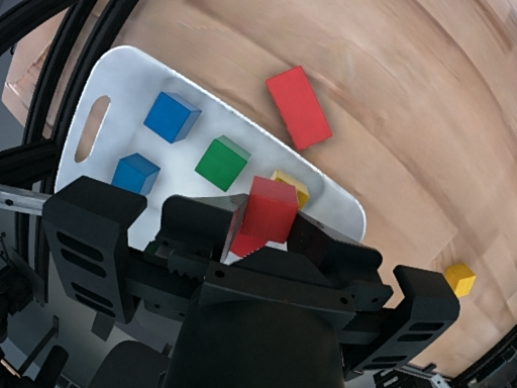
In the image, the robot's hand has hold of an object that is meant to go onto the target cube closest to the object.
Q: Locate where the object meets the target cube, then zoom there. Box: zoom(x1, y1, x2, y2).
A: zoom(210, 140, 330, 260)
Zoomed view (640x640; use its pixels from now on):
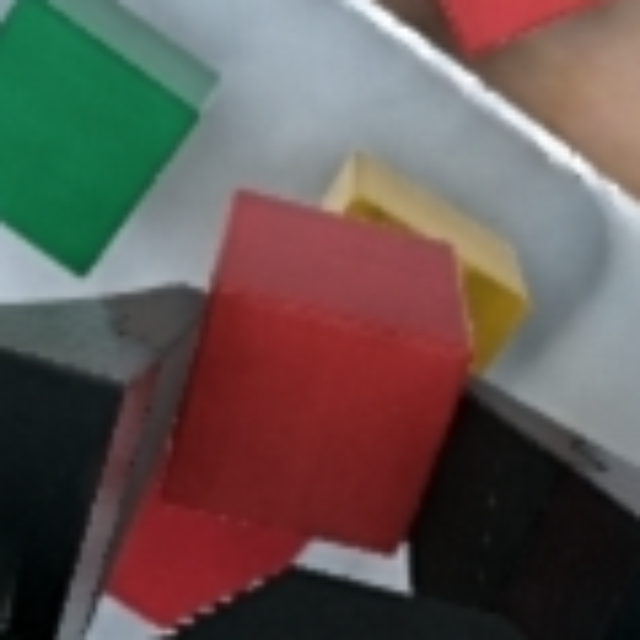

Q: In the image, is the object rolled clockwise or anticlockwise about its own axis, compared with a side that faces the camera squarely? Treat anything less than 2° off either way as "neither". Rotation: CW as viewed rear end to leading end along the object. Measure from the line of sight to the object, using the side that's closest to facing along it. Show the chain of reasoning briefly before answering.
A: Across its leading end, its midline runs from (208, 285) to (424, 340)
Square to the camera, that would run from (205, 306) to (428, 318)
So it's rolled about 13° clockwise
Answer: Clockwise

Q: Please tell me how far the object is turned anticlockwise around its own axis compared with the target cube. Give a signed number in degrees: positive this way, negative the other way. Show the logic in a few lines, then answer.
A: Across its leading end, its midline runs from (208, 285) to (424, 340)
Matched to the target cube, that would run from (220, 258) to (410, 365)
So it's rolled about 16° anticlockwise
Answer: 16

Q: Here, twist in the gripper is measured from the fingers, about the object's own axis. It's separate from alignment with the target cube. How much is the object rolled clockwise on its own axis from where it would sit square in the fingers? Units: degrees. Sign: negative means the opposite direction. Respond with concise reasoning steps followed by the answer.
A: Across its leading end, its midline runs from (208, 285) to (424, 340)
Square in the fingers, that would run from (209, 281) to (423, 343)
So it's rolled about 2° anticlockwise
Answer: -2

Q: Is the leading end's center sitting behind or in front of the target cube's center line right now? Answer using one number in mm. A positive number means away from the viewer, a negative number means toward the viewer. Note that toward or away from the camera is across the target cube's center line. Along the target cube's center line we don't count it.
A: -6.7

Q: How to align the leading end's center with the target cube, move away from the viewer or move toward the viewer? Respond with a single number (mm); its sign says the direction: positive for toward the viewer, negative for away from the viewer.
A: -6.7

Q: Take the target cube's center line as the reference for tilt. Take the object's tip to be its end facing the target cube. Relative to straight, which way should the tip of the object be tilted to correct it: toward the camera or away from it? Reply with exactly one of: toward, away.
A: away

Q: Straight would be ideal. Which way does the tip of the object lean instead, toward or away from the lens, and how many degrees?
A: Toward the lens, 7°

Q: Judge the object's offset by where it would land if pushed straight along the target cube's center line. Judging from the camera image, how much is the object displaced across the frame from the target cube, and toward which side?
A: 9.9 mm toward the left

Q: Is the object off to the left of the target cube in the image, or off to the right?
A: It's off to the left.

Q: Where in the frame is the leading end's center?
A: (317, 312)

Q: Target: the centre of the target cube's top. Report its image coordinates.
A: (388, 336)

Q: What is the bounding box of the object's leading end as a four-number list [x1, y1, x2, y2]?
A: [184, 182, 458, 431]

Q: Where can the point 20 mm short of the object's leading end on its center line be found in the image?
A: (313, 388)

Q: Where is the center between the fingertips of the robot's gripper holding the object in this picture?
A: (314, 343)

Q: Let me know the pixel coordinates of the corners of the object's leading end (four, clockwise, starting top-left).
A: (234, 182), (458, 241), (392, 431), (184, 379)

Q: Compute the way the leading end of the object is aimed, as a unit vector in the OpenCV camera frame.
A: [0.06, -0.44, 0.90]

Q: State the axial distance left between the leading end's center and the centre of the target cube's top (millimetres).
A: 9.0

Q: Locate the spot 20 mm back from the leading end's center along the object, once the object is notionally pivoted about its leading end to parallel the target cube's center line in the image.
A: (311, 371)

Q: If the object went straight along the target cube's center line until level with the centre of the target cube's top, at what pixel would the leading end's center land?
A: (319, 290)
